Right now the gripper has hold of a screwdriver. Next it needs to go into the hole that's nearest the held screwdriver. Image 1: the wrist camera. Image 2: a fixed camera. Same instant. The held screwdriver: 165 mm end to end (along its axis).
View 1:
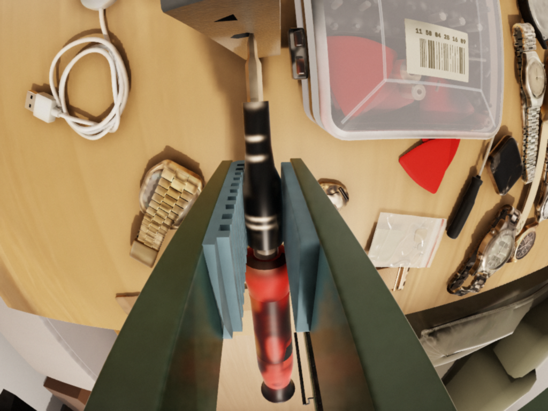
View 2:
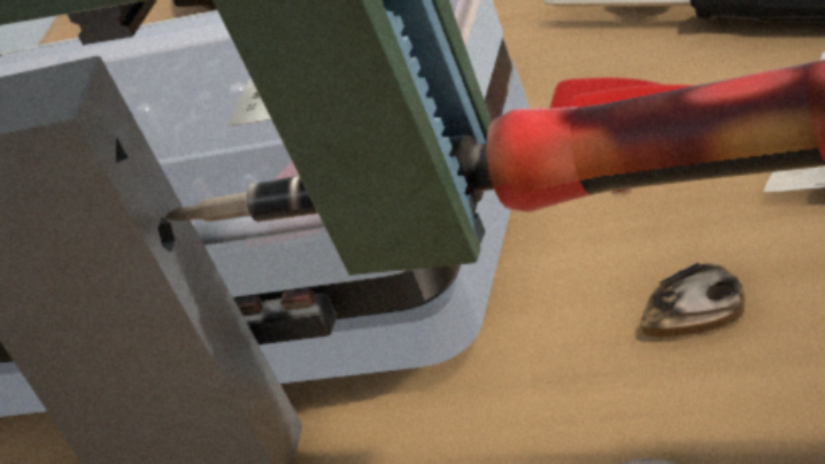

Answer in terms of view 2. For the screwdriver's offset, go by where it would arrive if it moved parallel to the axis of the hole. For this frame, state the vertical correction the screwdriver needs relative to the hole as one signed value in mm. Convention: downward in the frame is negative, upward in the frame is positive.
-3.2 mm
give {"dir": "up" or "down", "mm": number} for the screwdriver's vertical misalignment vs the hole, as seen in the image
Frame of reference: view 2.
{"dir": "up", "mm": 3.2}
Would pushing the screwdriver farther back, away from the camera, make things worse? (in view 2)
Yes
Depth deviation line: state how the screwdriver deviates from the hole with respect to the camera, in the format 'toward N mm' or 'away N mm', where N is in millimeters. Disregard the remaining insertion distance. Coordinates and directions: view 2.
away 0.8 mm
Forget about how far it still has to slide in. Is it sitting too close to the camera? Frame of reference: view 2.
No
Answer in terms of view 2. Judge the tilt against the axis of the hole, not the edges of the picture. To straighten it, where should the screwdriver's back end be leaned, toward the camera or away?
It should be leaned away from the camera.
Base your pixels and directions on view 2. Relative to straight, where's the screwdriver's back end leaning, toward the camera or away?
It's leaning toward the camera.
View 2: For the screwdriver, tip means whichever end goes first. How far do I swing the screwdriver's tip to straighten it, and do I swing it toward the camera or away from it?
5°, toward the camera
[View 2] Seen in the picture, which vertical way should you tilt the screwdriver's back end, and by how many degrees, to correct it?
Up, 2°
